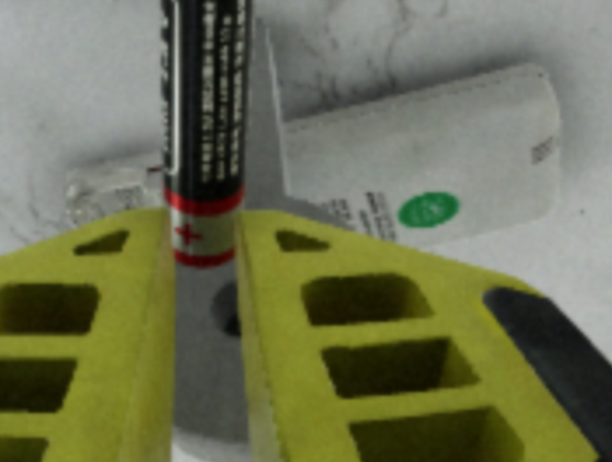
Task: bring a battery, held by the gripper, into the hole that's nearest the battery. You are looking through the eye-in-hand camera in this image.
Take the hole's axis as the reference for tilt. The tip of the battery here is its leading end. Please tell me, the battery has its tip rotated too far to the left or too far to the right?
Too far to the left.

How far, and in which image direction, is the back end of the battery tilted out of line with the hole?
16° to the right

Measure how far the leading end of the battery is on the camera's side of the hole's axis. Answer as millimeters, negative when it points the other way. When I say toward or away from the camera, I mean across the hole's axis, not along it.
5.3

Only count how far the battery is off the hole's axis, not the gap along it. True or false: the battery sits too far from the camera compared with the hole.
False

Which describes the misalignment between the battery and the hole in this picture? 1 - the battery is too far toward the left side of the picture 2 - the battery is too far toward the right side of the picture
1

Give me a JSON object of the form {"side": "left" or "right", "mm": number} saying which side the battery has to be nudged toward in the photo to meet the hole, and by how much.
{"side": "right", "mm": 2.6}

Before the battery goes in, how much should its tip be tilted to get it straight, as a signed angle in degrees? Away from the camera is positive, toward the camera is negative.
+11°
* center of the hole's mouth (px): [243, 307]
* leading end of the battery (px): [202, 250]
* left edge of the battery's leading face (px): [165, 255]
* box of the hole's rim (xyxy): [210, 278, 277, 337]
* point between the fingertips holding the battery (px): [204, 224]
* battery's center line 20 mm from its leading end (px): [205, 125]
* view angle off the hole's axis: 29°
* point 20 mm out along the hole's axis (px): [220, 244]
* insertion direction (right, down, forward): [0.21, 0.69, 0.69]
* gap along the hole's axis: 28.2 mm
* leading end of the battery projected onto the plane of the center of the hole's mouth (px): [239, 339]
